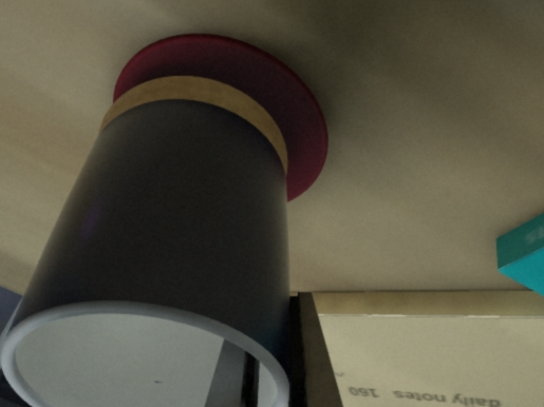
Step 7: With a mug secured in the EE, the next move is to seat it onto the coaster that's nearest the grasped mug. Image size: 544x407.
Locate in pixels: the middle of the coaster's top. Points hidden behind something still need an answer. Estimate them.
(216, 138)
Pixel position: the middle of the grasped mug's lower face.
(192, 161)
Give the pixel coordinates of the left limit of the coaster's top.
(112, 93)
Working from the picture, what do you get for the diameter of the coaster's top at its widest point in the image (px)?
225 px
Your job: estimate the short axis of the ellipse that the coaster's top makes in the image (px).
163 px
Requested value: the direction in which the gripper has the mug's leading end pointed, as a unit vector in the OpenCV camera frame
[0.08, -0.72, 0.69]
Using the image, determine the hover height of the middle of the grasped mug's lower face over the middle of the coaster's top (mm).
11.9 mm
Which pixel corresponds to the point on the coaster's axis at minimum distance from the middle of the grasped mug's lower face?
(208, 158)
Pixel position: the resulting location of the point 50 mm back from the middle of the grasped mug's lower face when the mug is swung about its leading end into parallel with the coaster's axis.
(151, 260)
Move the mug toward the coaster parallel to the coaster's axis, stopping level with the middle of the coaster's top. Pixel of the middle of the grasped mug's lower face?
(200, 142)
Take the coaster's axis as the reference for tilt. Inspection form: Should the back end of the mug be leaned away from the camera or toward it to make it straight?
The back end should be leaned 10° away from the camera.
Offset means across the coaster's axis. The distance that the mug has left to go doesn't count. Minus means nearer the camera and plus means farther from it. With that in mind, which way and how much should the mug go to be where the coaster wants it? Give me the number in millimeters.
-5.8 mm
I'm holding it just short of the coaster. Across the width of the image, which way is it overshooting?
To the left.
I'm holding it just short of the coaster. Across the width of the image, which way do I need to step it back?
To the right.
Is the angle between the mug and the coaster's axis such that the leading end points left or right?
Left
